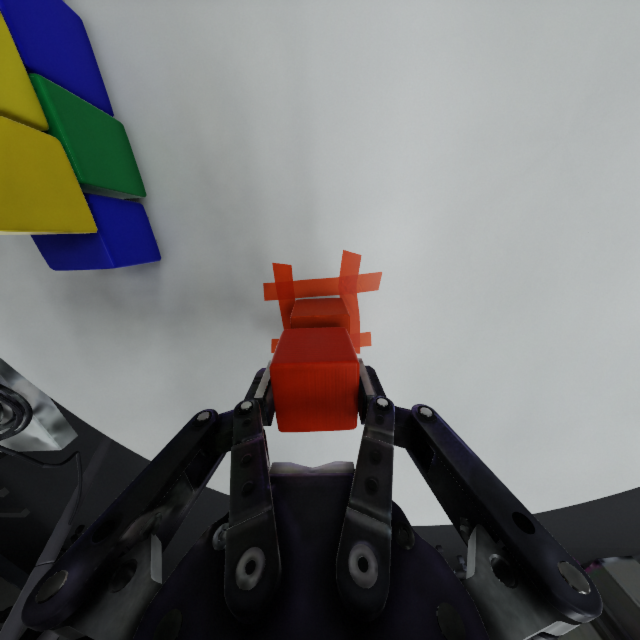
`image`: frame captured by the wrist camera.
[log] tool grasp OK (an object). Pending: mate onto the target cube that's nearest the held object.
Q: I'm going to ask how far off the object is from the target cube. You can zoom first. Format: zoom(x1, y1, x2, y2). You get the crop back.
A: zoom(220, 280, 380, 440)
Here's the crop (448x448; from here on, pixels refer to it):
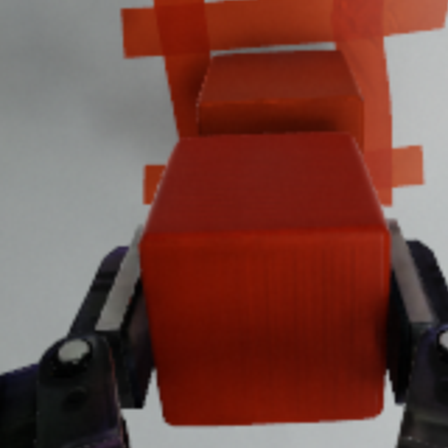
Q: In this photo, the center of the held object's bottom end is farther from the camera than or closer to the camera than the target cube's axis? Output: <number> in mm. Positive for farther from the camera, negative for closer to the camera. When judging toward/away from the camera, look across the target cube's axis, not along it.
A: +6
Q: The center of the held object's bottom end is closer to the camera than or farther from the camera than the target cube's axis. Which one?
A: farther
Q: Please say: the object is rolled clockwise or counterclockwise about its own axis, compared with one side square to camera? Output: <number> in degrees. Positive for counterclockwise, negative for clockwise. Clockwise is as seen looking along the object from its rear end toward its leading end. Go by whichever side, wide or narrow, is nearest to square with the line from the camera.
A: +3
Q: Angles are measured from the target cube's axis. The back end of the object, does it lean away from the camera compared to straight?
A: No
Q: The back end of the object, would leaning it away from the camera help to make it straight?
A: Yes
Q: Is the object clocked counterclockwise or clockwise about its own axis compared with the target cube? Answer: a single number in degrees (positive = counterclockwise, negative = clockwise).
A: -1
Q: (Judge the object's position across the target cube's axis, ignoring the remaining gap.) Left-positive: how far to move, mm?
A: -4 mm
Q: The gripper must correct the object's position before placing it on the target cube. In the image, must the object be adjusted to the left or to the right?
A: To the right
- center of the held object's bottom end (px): (268, 212)
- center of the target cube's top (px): (283, 176)
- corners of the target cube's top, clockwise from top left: (193, 104), (365, 97), (362, 240), (209, 246)
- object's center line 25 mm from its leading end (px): (267, 264)
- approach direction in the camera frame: [-0.01, -0.39, 0.92]
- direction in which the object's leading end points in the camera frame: [-0.01, -0.35, 0.94]
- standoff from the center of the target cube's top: 10 mm
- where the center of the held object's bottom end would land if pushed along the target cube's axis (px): (268, 193)
